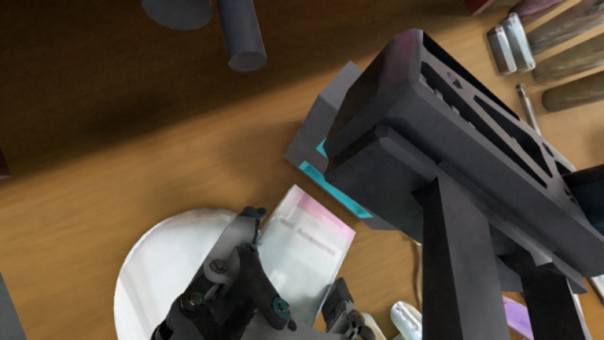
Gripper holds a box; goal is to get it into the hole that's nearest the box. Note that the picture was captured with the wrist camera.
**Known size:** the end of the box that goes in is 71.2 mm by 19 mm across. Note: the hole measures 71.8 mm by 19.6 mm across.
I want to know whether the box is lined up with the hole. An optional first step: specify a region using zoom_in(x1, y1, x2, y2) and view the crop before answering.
zoom_in(240, 110, 450, 320)
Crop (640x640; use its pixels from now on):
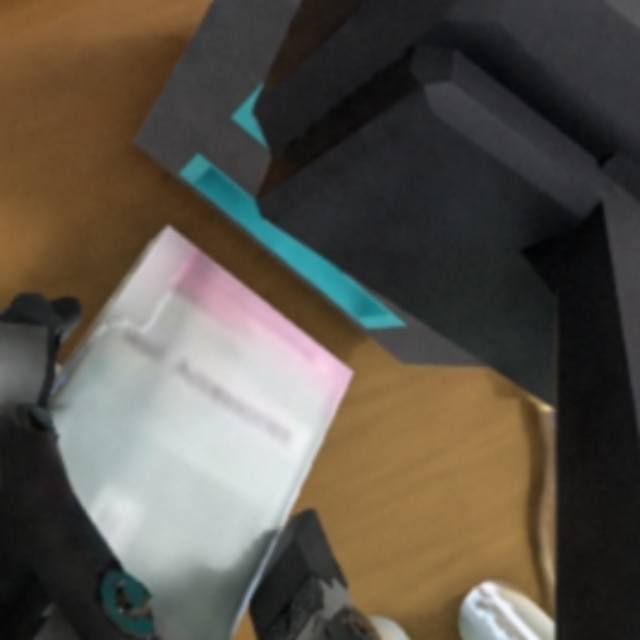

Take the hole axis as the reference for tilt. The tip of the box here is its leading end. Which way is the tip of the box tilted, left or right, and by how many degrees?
Left, 3 degrees

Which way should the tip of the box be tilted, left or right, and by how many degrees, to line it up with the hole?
Right, 3 degrees

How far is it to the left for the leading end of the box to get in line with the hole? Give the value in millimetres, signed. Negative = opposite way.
0.0

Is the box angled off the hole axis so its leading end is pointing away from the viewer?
yes

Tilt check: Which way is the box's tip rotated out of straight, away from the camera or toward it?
The tip is rotated 6° away from the camera.

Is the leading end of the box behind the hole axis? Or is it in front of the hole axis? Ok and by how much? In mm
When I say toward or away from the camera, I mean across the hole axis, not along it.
1.9 mm behind
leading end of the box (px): (248, 304)
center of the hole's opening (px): (288, 246)
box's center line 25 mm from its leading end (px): (206, 373)
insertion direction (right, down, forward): [0.58, -0.73, 0.37]
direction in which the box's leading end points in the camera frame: [0.53, -0.71, 0.46]
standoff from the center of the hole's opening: 22.7 mm
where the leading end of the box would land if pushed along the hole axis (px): (286, 248)
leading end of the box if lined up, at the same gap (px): (249, 303)
